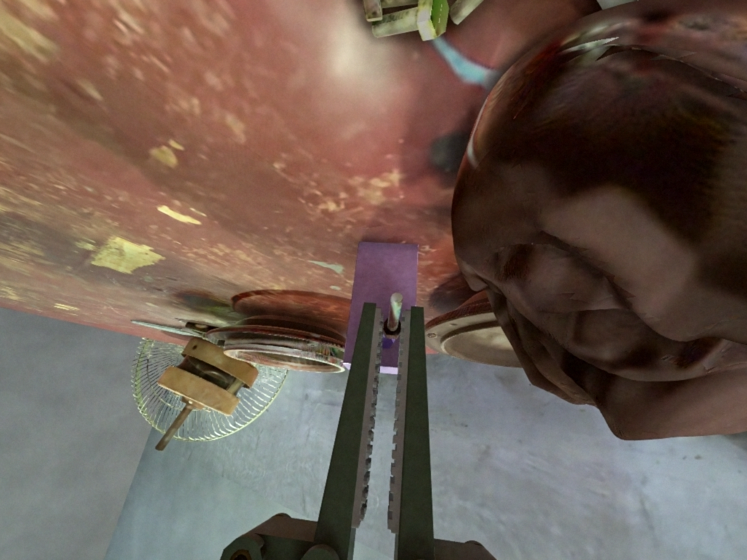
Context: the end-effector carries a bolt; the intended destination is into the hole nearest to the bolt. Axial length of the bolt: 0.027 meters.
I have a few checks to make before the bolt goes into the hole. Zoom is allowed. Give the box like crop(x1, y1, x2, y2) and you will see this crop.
crop(340, 260, 450, 370)
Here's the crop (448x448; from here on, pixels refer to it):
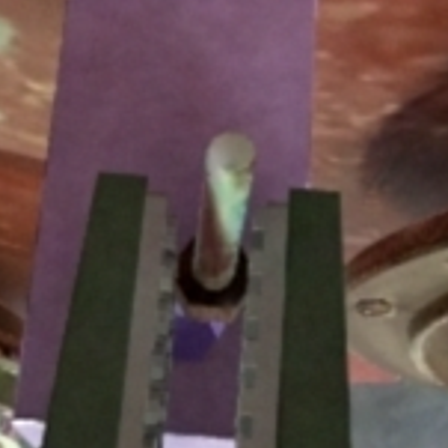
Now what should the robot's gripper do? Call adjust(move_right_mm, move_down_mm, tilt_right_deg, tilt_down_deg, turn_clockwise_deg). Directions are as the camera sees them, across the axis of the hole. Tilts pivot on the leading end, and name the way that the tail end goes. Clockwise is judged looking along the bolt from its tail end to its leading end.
adjust(-3.6, -2.2, -3, 10, 0)
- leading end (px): (211, 287)
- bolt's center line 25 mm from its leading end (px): (221, 162)
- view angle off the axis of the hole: 13°
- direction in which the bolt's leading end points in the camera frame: [0.01, 0.57, 0.82]
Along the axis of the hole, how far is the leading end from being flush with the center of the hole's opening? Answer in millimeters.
Unclear when looking along the axis: roughly 22 to 39 mm. A look from the side would settle it.
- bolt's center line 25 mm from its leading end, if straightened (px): (209, 211)
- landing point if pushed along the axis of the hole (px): (212, 341)
